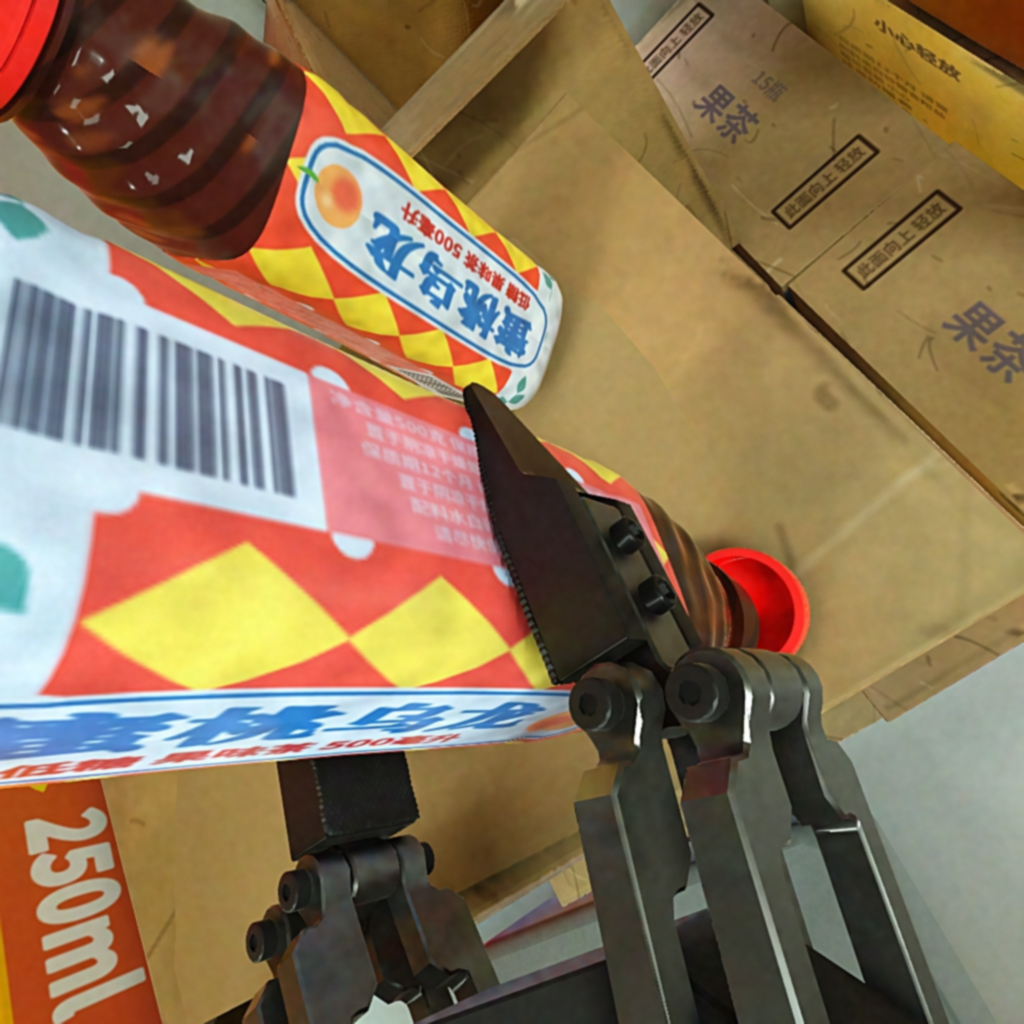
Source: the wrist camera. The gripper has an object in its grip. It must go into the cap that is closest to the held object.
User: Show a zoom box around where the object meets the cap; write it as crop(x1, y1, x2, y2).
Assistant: crop(380, 320, 920, 860)
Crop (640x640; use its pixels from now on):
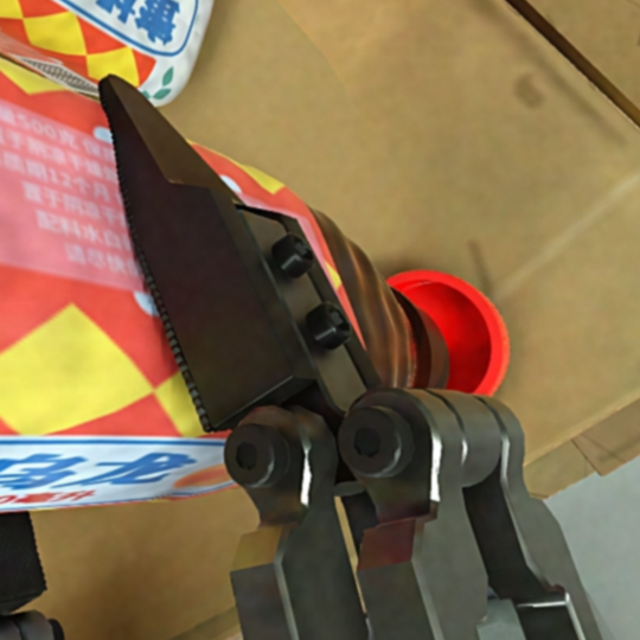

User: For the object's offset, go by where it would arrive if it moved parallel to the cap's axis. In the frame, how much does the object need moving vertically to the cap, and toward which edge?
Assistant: 5.1 mm, toward the top edge

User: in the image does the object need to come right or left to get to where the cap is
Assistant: right

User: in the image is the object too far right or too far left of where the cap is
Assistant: too far left

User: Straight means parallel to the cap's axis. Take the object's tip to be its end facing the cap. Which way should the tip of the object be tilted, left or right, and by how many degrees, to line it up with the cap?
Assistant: Left, 12 degrees

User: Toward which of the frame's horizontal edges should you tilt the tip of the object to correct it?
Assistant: Toward the top edge

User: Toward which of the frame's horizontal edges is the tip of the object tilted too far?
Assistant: Toward the bottom edge
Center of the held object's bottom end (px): (385, 364)
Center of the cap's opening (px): (421, 344)
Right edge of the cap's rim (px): (491, 343)
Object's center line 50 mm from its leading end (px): (268, 345)
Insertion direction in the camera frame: [0.52, 0.15, 0.84]

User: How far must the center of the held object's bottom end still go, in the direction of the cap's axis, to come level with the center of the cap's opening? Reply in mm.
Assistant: Hard to tell when looking along the axis: probably 5 to 28 mm. A look from the side would settle it.
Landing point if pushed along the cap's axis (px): (399, 364)
